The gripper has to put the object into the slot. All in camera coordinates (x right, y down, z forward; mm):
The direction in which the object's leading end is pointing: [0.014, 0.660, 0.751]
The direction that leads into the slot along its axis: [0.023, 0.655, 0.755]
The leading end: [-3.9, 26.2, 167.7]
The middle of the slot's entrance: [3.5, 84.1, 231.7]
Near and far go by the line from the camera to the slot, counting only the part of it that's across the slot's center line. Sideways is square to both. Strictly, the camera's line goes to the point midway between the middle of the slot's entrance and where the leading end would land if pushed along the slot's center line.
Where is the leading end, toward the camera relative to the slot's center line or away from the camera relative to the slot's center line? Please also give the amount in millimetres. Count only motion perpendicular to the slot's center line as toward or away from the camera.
away, 2.0 mm

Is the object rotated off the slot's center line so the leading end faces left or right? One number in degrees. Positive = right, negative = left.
-1

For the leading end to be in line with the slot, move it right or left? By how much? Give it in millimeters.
right, 5.3 mm
